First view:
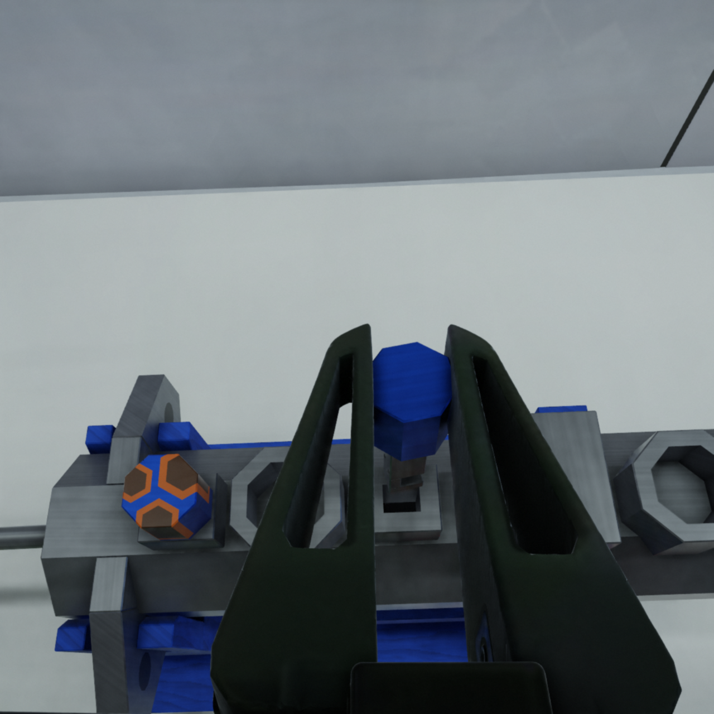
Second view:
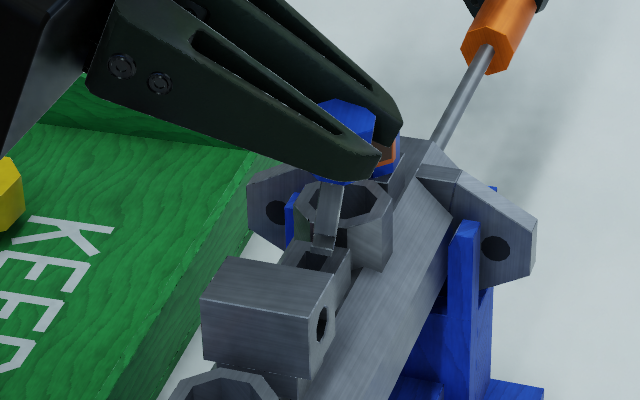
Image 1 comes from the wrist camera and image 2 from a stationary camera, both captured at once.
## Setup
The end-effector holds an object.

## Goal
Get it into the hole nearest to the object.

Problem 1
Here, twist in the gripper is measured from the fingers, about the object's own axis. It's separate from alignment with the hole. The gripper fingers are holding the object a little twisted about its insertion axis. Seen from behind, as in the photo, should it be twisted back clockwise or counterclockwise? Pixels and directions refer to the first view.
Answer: Clockwise
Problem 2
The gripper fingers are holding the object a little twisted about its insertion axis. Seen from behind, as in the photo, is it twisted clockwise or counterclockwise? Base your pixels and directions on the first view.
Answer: Counterclockwise
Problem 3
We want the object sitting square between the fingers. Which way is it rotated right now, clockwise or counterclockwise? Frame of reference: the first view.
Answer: Right now it's rotated counterclockwise, by 13°.
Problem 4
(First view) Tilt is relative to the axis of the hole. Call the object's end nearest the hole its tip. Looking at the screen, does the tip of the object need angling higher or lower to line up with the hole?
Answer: Higher
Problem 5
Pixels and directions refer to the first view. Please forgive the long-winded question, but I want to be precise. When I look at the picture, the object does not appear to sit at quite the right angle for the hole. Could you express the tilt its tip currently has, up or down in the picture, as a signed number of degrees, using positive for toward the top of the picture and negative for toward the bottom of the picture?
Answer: -9°
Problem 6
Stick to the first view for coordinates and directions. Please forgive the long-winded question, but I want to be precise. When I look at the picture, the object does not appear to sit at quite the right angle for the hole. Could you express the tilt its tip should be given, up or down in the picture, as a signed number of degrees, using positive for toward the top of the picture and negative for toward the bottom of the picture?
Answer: +9°
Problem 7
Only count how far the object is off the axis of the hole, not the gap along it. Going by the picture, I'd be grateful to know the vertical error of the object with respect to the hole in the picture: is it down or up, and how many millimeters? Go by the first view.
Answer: Up, 3 mm
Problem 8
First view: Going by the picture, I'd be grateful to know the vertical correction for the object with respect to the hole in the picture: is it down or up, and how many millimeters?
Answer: Down, 3 mm
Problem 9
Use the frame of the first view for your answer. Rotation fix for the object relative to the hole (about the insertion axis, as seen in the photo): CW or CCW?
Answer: CW
